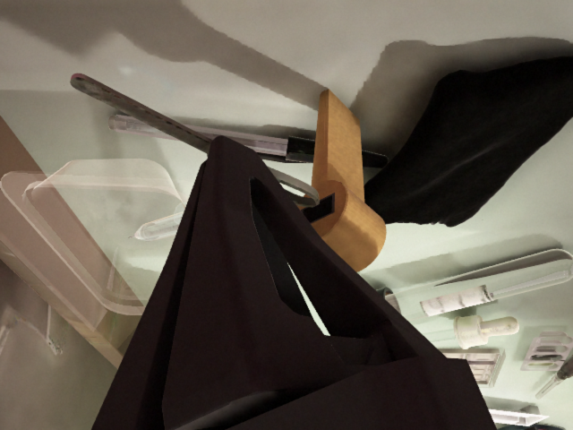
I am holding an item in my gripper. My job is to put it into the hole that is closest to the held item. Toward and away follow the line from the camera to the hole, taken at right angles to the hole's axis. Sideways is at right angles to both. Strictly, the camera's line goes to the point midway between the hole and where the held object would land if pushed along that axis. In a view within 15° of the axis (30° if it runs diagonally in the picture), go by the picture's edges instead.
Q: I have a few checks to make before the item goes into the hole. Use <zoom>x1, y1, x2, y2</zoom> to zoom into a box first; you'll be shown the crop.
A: <zoom>260, 150, 360, 250</zoom>
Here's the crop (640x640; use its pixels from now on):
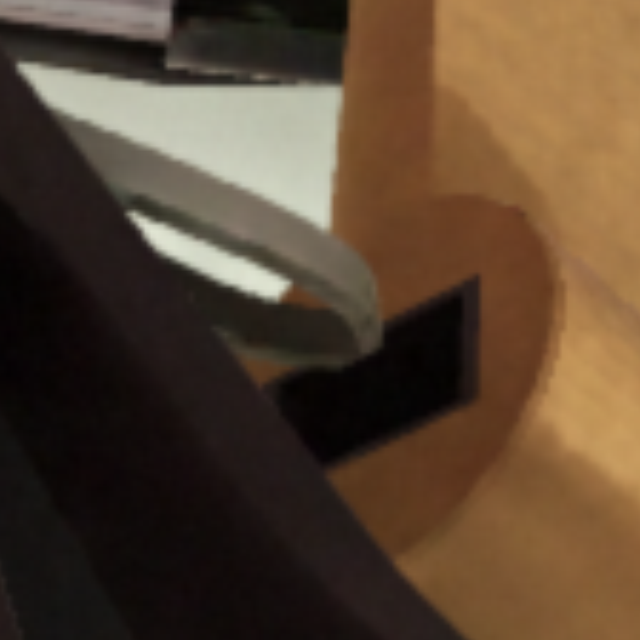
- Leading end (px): (357, 333)
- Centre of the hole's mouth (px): (365, 391)
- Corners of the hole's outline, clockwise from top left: (277, 384), (463, 290), (459, 399), (269, 491)
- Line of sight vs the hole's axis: 54.7°
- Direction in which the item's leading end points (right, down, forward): [0.69, 0.31, 0.66]
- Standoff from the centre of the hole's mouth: 0.0045 m
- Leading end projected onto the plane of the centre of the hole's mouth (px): (412, 377)
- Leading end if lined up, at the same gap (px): (310, 348)
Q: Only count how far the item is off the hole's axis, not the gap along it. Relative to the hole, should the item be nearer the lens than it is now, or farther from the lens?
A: Farther
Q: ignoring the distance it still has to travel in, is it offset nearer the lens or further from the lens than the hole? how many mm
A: nearer the lens, 2.5 mm
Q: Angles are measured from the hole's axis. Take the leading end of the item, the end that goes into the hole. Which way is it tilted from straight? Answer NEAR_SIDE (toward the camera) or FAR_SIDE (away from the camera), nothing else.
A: FAR_SIDE
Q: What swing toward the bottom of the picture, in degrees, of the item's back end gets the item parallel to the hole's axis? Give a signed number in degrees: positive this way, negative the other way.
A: -8.9
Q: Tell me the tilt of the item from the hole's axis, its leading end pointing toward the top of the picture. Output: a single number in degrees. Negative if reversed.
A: 8.9
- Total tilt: 13.2°
